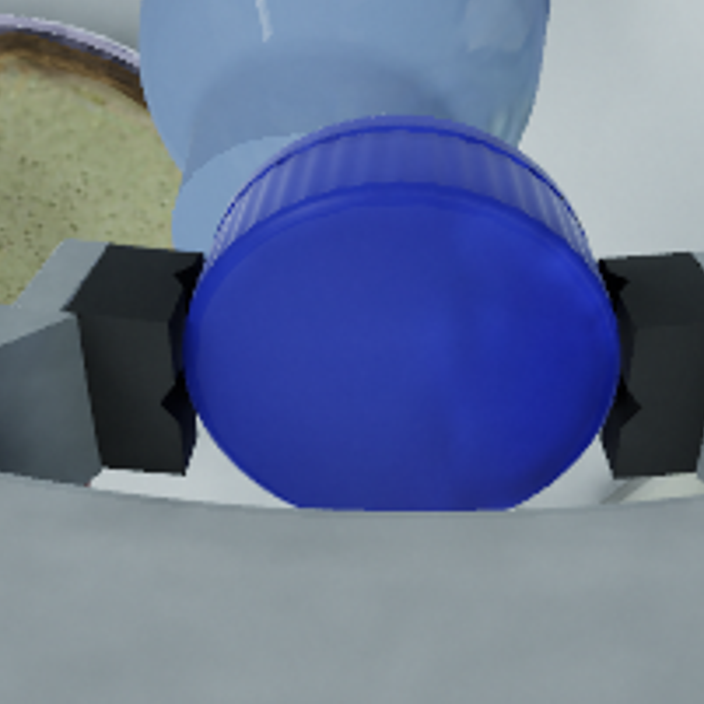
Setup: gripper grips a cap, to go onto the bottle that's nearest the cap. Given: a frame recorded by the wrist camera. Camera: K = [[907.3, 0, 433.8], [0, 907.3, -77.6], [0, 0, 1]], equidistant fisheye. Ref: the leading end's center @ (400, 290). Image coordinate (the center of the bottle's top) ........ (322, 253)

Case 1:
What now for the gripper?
Tilt the cap's rear end 17° farther from the camera, pivoting on its leading end. Move the cap 8.6 mm left and 2.1 mm farther from the camera. Then push it straight on.
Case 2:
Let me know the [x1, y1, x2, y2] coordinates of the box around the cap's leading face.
[213, 113, 589, 436]
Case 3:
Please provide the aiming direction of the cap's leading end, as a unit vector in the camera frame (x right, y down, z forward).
[-0.03, -0.10, 0.99]
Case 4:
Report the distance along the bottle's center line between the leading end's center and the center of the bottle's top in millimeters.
7.4 mm
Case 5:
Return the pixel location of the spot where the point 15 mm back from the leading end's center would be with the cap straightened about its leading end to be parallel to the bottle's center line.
(402, 401)
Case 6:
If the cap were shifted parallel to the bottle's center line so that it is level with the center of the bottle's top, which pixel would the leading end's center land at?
(399, 244)
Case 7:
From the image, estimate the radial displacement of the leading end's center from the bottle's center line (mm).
8.9 mm
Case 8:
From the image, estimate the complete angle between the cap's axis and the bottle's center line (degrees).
17°
